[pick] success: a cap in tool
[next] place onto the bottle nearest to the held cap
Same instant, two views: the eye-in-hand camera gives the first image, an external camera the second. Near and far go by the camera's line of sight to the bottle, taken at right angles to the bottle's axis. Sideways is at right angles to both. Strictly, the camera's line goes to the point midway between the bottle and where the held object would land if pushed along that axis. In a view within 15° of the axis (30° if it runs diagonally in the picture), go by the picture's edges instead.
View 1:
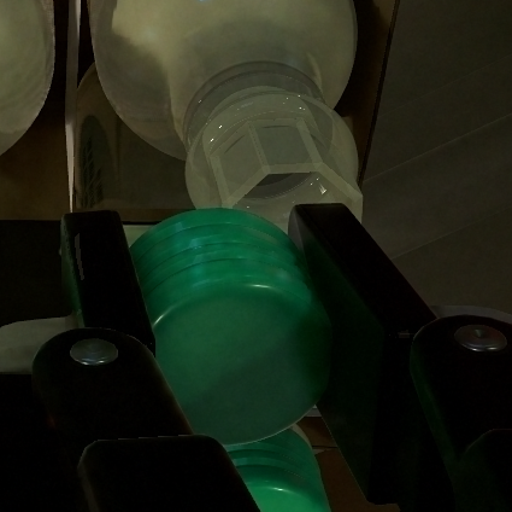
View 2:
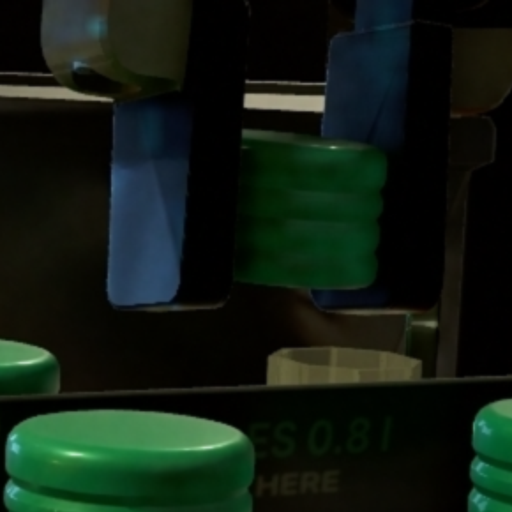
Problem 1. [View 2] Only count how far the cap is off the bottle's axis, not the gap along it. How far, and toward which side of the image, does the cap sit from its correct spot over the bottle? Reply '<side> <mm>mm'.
left 9.7mm
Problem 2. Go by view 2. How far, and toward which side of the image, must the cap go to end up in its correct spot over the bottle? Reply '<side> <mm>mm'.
right 9.7mm
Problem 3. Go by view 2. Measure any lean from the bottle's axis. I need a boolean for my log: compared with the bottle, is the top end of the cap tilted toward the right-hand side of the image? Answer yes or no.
yes
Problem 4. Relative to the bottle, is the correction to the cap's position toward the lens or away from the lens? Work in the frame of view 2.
Away from the lens
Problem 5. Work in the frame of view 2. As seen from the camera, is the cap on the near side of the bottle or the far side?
near
